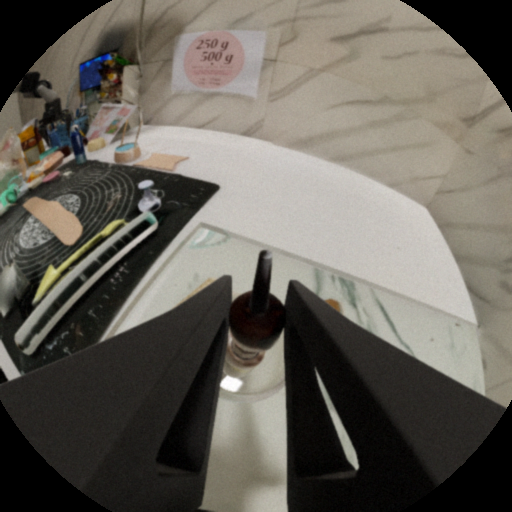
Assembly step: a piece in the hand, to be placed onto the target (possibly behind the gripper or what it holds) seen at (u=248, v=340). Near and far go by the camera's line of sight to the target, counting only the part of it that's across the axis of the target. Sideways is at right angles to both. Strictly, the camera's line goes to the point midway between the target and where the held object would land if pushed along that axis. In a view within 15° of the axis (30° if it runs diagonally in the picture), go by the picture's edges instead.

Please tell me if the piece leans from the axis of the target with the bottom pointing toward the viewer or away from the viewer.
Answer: toward
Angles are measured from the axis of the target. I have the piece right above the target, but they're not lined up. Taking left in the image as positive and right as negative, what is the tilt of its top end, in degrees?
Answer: 7°
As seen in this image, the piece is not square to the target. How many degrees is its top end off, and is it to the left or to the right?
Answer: 7 degrees, to the left
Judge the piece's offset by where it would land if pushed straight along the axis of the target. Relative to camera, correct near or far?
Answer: Far
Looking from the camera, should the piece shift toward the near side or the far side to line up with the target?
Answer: Far side
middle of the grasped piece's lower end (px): (255, 330)
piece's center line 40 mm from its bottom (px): (264, 260)
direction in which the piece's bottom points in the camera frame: [-0.06, 0.72, 0.69]
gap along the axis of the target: 2.45 cm
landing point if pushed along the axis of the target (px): (247, 346)
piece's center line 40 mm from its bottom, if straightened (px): (281, 272)
